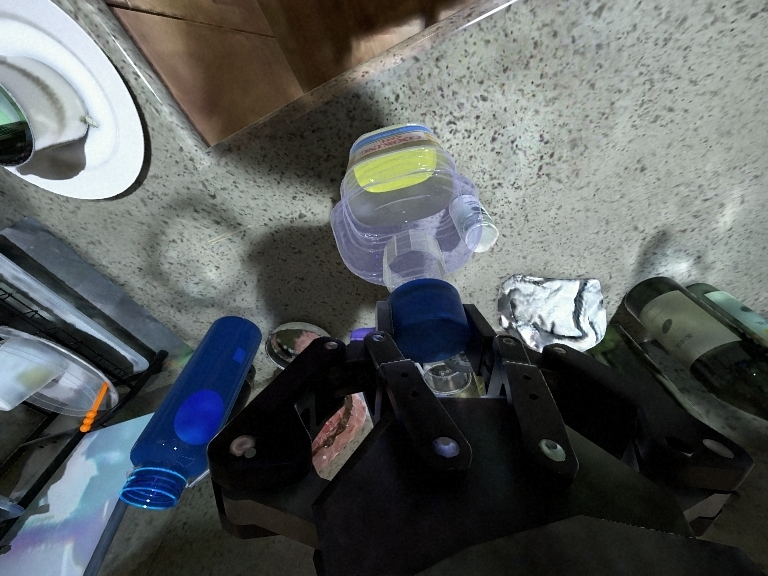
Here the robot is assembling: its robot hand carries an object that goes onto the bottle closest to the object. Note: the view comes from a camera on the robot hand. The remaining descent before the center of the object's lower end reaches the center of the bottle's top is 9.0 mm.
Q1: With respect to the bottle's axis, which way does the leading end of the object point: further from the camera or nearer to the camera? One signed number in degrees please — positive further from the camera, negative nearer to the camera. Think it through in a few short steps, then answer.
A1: Leading end at (422, 302)
20 mm back along its center line: (427, 332)
If it were straight, that would be at (426, 327)
The difference has a component of 5.4 px further from the camera
At about 1.39 px/mm, that's 5.4 / 1.39 = 3.9 mm
Its tail end leans asin(3.9 / 20) = 11° that way, so its leading end points nearer to the camera
Answer: -11
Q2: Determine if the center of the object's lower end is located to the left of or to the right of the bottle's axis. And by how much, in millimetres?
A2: right, 2.0 mm
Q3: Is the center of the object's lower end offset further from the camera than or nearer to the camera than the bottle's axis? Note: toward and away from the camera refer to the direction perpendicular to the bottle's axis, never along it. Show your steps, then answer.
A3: Leading end at (422, 302), bottle at (414, 276)
Gap along the axis ≈ 9.0 mm
Pushed straight on, it lands at (420, 293)
Its miss has a component of 17.7 px further from the camera
Scale that way ≈ 1.4 px/mm
Offset = 17.7 / 1.4 = 12.6 mm
Answer: further
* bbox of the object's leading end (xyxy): [385, 276, 459, 324]
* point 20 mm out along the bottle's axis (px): (417, 298)
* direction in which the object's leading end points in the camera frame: [-0.05, -0.74, 0.67]
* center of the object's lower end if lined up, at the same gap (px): (416, 285)
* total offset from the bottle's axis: 12.9 mm
